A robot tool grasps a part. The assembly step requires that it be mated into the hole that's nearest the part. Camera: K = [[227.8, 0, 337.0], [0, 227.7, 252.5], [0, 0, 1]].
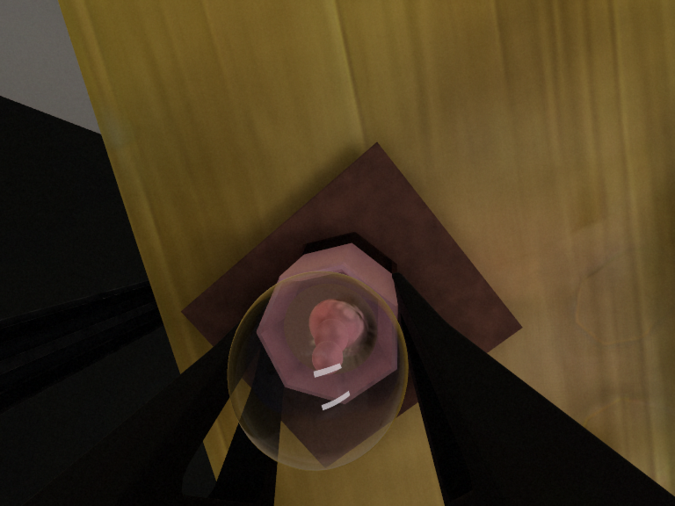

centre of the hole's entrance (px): (342,290)
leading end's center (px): (340,297)
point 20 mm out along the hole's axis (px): (341,306)
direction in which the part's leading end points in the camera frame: [0.12, -0.11, 0.99]
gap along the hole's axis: 2.4 mm
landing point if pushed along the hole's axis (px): (340,296)
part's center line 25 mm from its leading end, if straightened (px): (339,320)
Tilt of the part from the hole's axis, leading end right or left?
right
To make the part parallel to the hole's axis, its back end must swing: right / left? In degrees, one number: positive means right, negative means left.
+5
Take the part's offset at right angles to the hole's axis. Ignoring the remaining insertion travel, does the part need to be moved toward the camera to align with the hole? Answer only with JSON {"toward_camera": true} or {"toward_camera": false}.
{"toward_camera": true}
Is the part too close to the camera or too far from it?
Too far
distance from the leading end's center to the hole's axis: 2.5 mm
